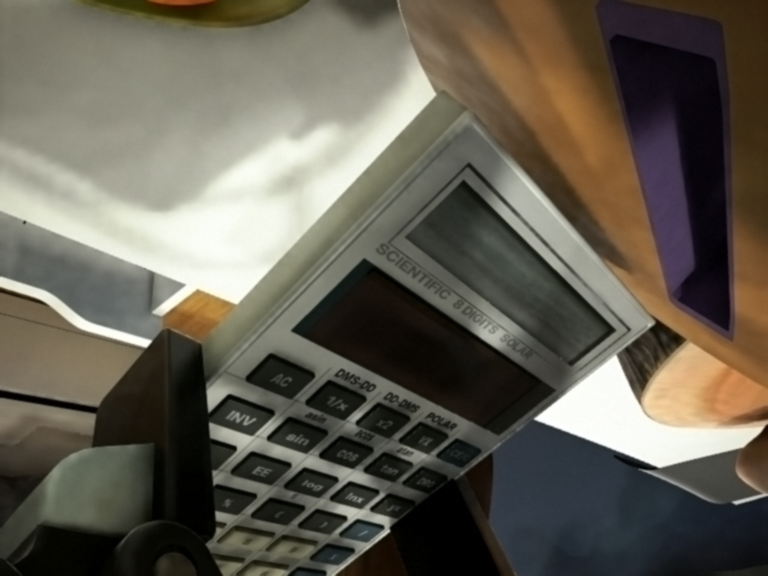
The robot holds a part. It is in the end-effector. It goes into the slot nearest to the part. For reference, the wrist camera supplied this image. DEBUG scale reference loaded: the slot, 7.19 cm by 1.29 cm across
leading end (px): [569, 224]
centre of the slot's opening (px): [686, 224]
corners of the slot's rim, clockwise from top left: [606, 28], [720, 60], [731, 333], [671, 297]
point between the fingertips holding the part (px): [302, 411]
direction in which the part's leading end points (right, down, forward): [0.70, -0.67, -0.27]
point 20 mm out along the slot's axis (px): [595, 323]
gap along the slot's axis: 7.6 mm
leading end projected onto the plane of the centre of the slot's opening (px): [598, 192]
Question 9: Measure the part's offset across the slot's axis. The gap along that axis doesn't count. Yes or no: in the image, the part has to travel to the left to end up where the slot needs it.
No
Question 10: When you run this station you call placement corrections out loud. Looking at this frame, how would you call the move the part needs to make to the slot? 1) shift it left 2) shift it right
2
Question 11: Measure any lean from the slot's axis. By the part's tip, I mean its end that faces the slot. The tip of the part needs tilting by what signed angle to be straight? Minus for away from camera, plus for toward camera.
-12.5°
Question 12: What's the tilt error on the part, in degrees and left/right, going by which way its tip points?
7.3° right
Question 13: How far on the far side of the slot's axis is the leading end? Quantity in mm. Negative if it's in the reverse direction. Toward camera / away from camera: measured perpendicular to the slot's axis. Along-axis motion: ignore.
11.7
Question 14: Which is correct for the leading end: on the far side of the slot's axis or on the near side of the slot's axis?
far side
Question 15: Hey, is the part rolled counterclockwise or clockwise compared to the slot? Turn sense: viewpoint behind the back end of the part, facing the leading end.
counterclockwise
